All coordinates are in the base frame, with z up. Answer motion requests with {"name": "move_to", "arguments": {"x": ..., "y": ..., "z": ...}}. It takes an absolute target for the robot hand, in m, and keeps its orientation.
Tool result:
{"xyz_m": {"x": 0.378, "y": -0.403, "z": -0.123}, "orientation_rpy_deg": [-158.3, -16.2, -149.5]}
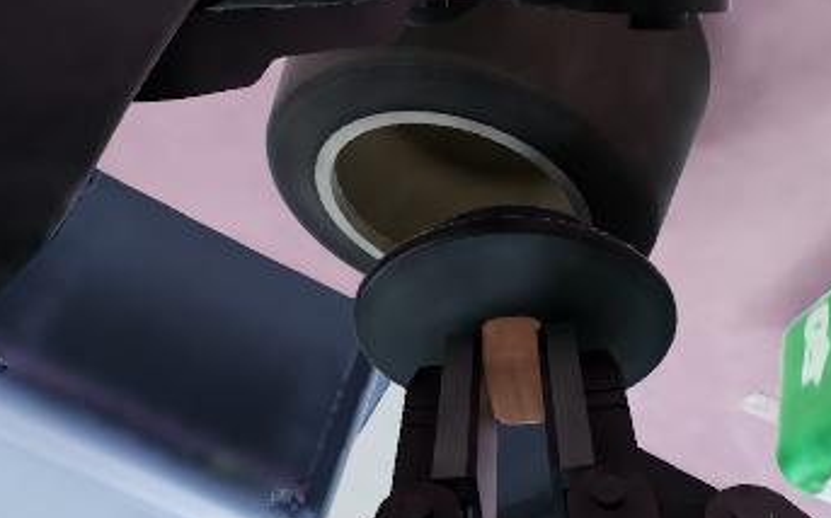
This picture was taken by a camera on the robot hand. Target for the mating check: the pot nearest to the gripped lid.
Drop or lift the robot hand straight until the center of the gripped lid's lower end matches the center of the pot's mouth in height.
{"name": "move_to", "arguments": {"x": 0.378, "y": -0.403, "z": -0.137}}
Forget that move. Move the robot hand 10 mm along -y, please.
{"name": "move_to", "arguments": {"x": 0.378, "y": -0.413, "z": -0.123}}
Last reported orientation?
[-158.3, -16.2, -149.5]
